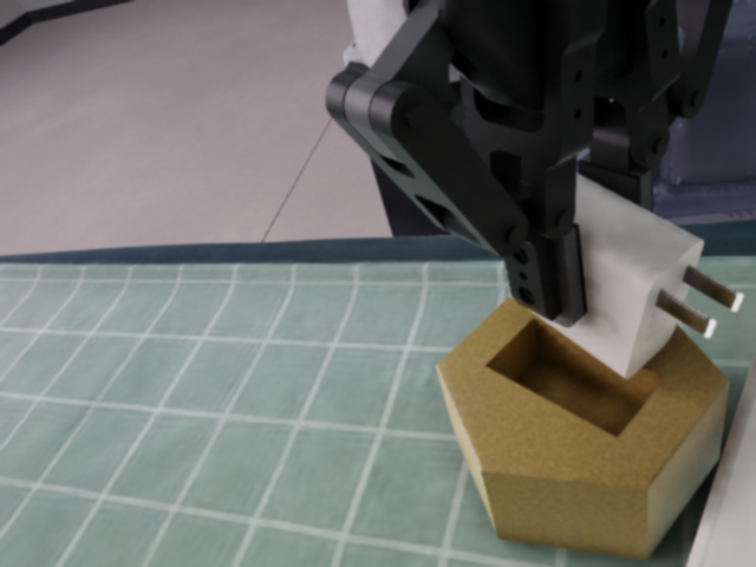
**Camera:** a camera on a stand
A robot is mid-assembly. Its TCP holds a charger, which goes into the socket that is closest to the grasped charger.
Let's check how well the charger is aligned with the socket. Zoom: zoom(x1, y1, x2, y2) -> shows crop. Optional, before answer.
zoom(396, 150, 756, 510)
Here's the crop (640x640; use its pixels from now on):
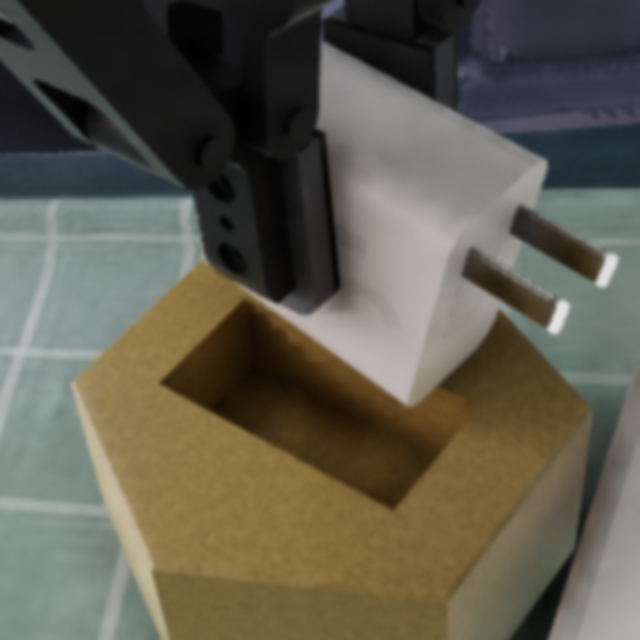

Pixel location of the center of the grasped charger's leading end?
[338, 302]

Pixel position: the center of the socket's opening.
[311, 393]

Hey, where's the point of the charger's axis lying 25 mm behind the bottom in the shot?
[354, 217]

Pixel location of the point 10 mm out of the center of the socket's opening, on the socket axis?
[307, 358]

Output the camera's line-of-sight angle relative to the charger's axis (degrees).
39

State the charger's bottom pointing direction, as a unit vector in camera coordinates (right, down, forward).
[0.12, 0.66, 0.74]

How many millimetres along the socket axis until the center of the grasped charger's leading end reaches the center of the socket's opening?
7 mm

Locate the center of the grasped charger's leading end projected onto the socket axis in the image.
[308, 370]

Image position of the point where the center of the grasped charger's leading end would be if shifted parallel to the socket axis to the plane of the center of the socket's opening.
[340, 325]

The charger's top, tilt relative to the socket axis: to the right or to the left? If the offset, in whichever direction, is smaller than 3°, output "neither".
Right

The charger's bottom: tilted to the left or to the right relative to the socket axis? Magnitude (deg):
8° left

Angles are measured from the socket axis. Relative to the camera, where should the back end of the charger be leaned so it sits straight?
Away from the camera

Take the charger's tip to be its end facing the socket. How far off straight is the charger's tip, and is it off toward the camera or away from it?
7°, away from the camera

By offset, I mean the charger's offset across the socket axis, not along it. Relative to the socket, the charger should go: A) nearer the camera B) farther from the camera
A

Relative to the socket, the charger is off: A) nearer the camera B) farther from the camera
B

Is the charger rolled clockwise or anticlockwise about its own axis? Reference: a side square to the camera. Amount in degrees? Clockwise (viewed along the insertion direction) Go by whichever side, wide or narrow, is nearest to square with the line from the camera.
31° clockwise

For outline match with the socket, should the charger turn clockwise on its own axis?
No

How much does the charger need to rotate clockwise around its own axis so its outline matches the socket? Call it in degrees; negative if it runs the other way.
-5
